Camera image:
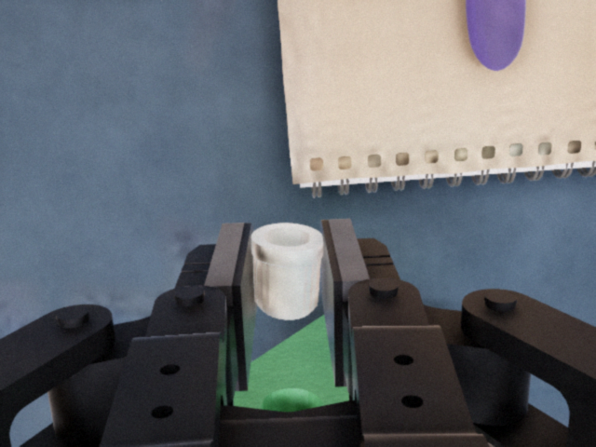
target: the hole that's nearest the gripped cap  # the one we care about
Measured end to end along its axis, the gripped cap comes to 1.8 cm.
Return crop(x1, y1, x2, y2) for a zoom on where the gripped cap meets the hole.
crop(120, 127, 440, 447)
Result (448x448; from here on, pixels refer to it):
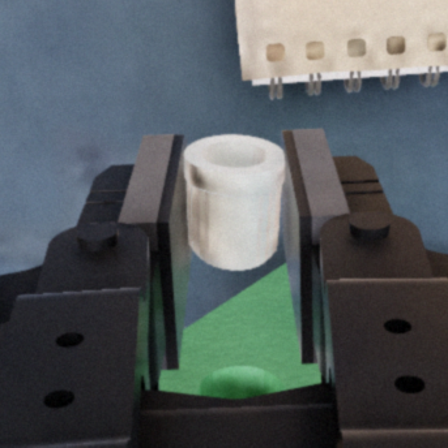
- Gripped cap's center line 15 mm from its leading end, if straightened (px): (234, 169)
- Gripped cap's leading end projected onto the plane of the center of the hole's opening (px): (230, 425)
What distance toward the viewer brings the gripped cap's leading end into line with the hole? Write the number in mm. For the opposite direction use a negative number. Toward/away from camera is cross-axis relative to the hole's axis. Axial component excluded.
-9.9
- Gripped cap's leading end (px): (233, 253)
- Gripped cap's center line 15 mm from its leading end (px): (235, 169)
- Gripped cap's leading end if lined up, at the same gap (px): (245, 225)
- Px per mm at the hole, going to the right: 5.4
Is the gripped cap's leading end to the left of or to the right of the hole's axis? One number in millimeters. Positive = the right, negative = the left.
-2.0
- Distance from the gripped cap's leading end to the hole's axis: 10.1 mm
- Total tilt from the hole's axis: 1 degree
